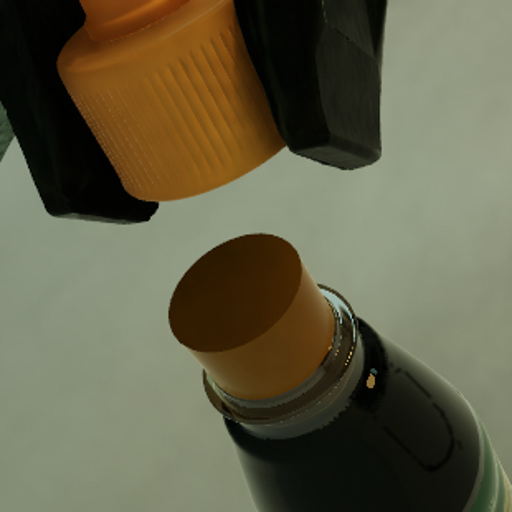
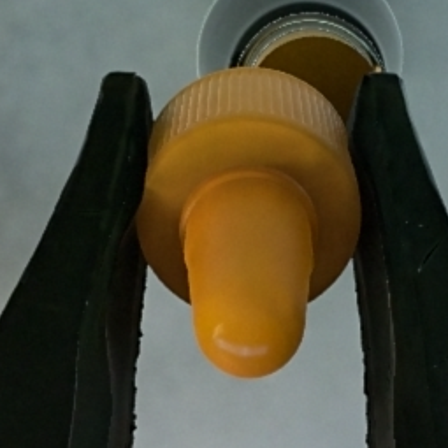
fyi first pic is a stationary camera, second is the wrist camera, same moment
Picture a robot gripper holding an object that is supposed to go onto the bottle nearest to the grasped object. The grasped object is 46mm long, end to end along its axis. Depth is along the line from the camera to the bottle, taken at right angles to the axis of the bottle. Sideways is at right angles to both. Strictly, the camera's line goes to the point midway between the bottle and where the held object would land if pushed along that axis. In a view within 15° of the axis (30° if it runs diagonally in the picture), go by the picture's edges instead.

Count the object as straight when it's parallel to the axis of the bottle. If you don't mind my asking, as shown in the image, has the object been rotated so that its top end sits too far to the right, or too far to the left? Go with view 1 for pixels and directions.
Its top end sits 4° too far to the right.
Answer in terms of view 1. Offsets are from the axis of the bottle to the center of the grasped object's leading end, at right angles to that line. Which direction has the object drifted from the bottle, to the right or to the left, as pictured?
It has drifted to the right.
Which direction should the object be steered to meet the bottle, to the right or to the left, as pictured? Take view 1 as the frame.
It should be steered to the left.
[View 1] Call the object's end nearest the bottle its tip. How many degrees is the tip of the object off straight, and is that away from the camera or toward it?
9°, toward the camera
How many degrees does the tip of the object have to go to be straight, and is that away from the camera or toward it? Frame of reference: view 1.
9°, away from the camera
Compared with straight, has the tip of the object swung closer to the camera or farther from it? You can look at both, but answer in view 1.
closer
